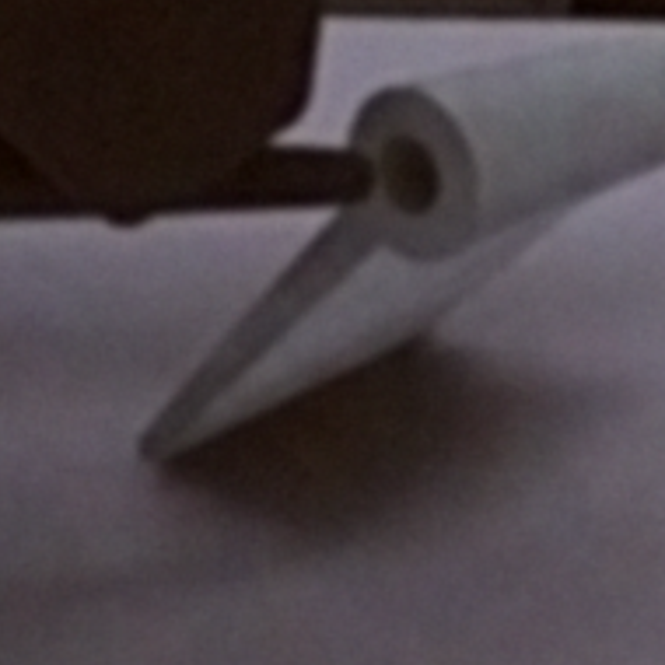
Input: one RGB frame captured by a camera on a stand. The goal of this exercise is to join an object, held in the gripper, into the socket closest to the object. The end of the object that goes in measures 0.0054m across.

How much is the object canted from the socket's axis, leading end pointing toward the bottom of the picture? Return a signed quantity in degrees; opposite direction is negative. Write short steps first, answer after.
Leading end at (368, 177)
20 mm back along its center line: (122, 175)
If it were straight, that would be at (136, 249)
The difference has a component of 75.0 px toward the top of the picture
At about 17.57 px/mm, that's 75.0 / 17.57 = 4.3 mm
Its back end leans asin(4.3 / 20) = 12° that way, so its leading end points toward the bottom of the picture
=> +12
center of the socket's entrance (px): (408, 175)
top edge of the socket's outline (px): (396, 135)
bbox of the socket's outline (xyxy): [378, 134, 440, 216]
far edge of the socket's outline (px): (381, 184)
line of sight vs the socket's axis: 45°
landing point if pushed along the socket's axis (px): (406, 165)
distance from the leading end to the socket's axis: 0.8 mm
